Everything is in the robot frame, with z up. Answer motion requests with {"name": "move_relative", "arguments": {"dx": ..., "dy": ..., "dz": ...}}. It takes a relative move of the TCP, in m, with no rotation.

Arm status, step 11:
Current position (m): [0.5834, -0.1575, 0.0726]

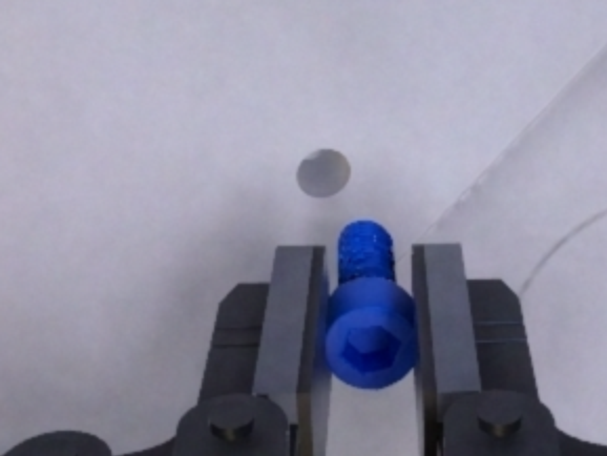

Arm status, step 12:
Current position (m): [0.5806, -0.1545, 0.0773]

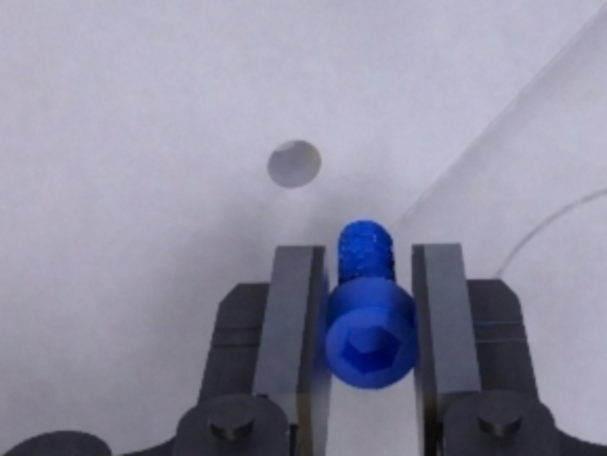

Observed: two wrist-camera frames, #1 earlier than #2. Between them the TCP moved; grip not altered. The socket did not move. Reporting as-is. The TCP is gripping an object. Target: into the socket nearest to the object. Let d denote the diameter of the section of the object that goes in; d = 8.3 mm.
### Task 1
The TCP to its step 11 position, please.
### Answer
{"name": "move_relative", "arguments": {"dx": 0.0028, "dy": -0.0030, "dz": -0.0047}}
